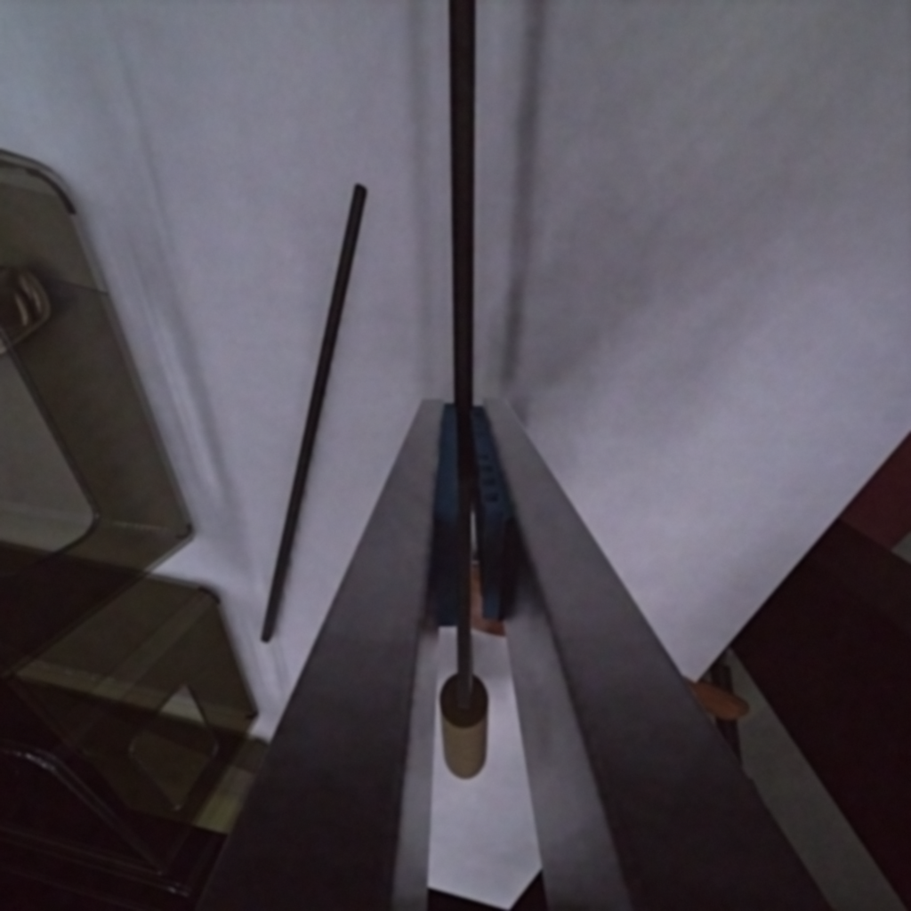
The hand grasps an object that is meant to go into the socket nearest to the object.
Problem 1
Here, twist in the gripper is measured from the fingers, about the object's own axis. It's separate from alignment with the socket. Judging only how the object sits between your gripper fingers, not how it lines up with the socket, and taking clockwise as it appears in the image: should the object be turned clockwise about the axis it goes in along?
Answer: No

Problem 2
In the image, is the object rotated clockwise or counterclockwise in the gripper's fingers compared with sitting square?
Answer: clockwise

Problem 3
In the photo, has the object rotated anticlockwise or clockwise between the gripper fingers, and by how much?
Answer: It has rotated 9° clockwise between the fingers.

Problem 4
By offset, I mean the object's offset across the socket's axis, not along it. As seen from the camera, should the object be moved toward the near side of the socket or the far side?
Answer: far
